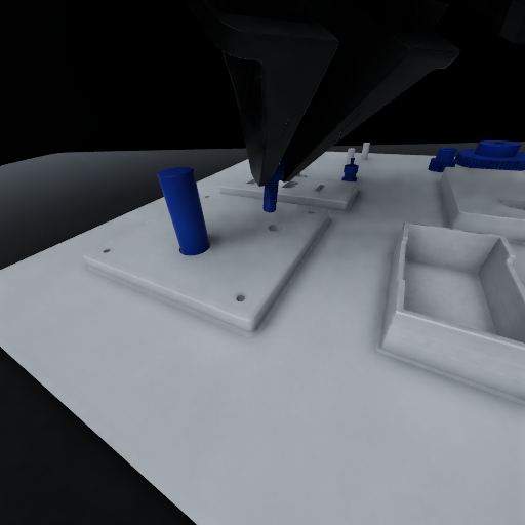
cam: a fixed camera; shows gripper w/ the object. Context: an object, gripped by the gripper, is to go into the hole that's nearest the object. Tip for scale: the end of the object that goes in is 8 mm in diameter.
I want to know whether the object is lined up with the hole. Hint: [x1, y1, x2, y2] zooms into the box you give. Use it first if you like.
[210, 140, 320, 250]
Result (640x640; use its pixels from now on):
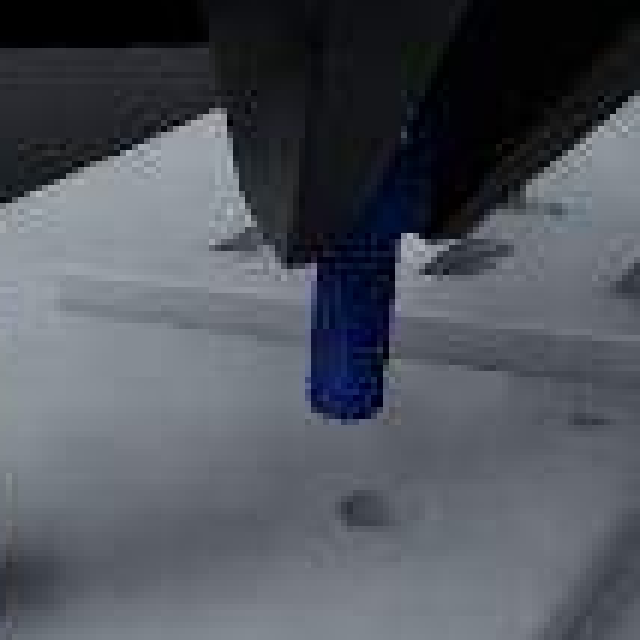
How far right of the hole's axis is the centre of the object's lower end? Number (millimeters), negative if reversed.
-3.5
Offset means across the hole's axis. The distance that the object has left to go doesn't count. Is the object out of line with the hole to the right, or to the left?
left
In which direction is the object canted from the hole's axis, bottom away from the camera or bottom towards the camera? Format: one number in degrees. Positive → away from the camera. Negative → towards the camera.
7
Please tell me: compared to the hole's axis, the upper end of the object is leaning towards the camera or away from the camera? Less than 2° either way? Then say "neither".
towards
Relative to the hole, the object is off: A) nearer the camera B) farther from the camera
B
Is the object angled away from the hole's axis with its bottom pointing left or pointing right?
left
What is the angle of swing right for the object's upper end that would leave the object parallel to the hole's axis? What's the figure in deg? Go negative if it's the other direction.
-6
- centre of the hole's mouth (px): [381, 508]
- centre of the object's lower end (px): [344, 401]
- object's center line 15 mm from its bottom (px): [356, 265]
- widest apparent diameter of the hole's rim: 84 px
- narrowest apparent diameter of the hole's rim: 39 px
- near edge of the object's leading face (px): [344, 421]
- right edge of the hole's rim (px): [424, 506]
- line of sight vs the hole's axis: 62°
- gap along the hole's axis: 10.0 mm
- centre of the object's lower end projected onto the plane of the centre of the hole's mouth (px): [348, 487]
